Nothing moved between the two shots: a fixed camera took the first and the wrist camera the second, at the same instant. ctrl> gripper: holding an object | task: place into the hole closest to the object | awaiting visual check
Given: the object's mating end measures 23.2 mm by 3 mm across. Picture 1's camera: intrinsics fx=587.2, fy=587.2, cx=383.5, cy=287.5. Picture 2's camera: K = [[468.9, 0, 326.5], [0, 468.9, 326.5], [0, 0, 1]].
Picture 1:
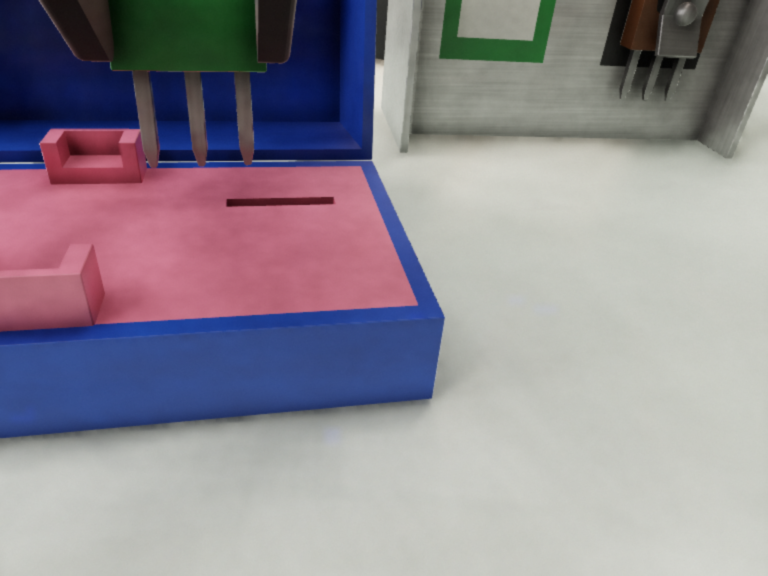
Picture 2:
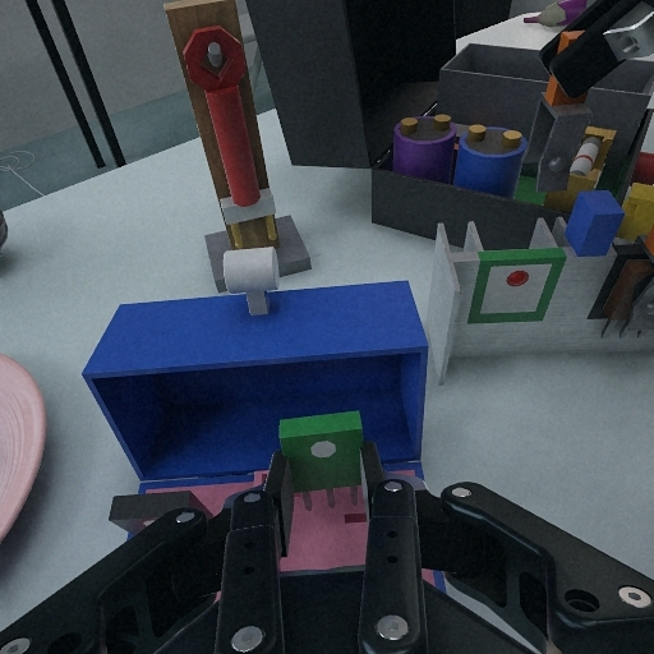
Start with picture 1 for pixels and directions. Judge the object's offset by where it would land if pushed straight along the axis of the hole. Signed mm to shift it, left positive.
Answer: -17.1 mm
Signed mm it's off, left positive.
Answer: 17.1 mm
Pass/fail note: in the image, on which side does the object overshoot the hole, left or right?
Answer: Left
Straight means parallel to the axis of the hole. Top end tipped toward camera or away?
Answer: away
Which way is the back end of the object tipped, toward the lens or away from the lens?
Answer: Away from the lens
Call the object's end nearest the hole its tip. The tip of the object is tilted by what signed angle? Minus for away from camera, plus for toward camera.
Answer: +10°
